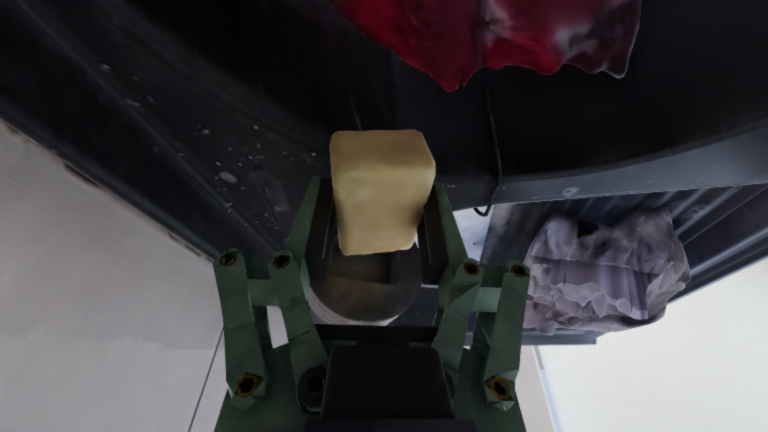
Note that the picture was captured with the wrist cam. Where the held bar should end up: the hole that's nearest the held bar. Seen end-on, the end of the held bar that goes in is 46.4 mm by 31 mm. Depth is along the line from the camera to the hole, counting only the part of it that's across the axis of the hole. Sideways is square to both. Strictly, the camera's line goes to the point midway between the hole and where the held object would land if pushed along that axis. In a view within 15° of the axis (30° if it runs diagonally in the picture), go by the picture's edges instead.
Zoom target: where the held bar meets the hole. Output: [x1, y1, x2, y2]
[320, 110, 520, 310]
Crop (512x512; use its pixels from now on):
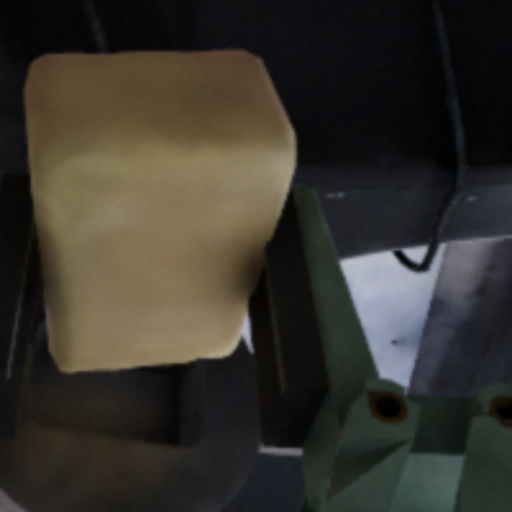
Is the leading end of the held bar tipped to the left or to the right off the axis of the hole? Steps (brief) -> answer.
Leading end at [139, 322]
50 mm back along its center line: [154, 182]
If it were straight, that would be at [204, 199]
The difference has a component of 52.0 px to the left
At about 5.01 px/mm, that's 52.0 / 5.01 = 10.4 mm
Its back end leans asin(10.4 / 50) = 12° that way, so its leading end points to the right
Answer: right
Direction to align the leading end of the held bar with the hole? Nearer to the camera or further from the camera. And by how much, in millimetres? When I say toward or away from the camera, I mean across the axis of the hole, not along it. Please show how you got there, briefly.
Leading end at [139, 322], hole at [120, 380]
Gap along the axis ≈ 15.3 mm
Pushed straight in, it lands at [124, 349]
Its miss has a component of 28.9 px further from the camera
Scale that way ≈ 3.27 px/mm
Offset = 28.9 / 3.27 = 8.8 mm
Answer: 8.8 mm nearer
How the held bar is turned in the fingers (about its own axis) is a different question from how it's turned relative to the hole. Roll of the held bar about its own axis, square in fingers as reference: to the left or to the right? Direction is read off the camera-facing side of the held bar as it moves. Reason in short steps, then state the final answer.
Across its leading end, its midline runs from [54, 330] to [220, 314]
Square in the fingers, that would run from [54, 317] to [222, 326]
So it's rolled about 10° to the right
Answer: right
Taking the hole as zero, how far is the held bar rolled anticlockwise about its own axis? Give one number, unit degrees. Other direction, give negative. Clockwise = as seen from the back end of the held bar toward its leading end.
11
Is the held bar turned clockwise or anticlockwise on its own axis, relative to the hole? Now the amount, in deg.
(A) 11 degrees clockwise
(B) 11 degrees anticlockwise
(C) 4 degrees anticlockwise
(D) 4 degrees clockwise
B
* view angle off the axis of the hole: 29 degrees
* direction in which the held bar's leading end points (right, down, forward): [-0.09, 0.61, 0.79]
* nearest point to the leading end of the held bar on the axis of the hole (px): [135, 354]
